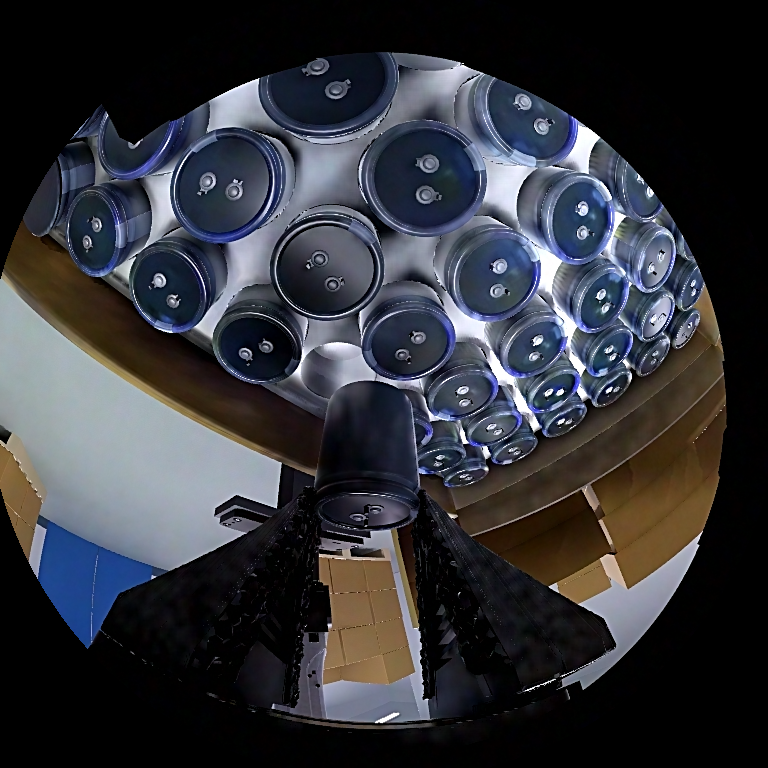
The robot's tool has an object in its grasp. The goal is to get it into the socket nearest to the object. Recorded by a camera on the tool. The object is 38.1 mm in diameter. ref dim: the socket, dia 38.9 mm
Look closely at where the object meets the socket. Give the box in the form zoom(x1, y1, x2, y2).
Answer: zoom(280, 280, 530, 530)
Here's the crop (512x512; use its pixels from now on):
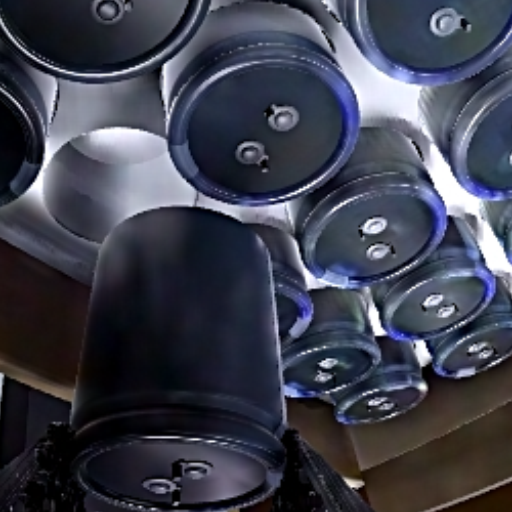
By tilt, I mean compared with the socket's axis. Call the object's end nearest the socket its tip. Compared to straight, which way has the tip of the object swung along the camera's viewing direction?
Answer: Away from the camera
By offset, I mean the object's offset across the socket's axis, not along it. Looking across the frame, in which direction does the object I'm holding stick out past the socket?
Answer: To the right.
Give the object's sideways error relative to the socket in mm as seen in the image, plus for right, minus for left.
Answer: +14.7 mm
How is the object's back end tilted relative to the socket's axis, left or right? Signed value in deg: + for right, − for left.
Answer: -5
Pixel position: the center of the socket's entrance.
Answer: (119, 192)
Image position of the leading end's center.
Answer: (184, 267)
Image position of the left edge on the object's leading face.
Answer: (98, 263)
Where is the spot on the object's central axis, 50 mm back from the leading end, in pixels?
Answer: (177, 483)
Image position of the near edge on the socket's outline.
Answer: (115, 128)
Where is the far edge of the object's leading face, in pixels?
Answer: (182, 319)
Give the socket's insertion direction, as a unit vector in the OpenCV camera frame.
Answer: [-0.10, -0.71, 0.70]
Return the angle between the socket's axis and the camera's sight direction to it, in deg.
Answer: 43 degrees
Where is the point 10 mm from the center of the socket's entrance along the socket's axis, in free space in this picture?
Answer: (118, 220)
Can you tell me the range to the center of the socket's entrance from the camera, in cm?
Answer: 14.2 cm
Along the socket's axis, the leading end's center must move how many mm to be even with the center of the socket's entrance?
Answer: 24.8 mm
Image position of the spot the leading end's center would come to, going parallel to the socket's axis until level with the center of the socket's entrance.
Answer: (178, 190)
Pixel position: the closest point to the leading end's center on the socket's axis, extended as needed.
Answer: (117, 269)
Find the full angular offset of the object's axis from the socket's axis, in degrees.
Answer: 6 degrees
